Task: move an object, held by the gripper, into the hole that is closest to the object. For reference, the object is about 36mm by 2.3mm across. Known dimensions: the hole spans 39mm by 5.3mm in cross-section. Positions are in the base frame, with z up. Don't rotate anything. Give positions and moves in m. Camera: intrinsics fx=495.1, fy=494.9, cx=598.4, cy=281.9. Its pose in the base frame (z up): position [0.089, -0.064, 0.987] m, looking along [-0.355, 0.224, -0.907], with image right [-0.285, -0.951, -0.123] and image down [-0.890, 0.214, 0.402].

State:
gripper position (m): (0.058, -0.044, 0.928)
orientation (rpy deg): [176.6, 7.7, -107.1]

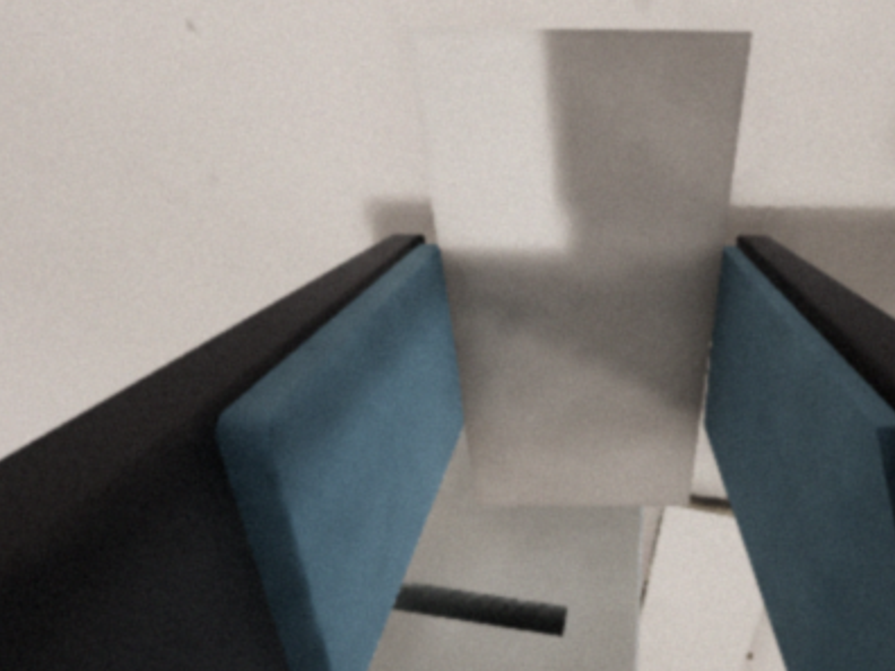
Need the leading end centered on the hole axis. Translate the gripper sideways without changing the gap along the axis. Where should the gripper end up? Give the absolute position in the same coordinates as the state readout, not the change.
(0.065, -0.025, 0.934)
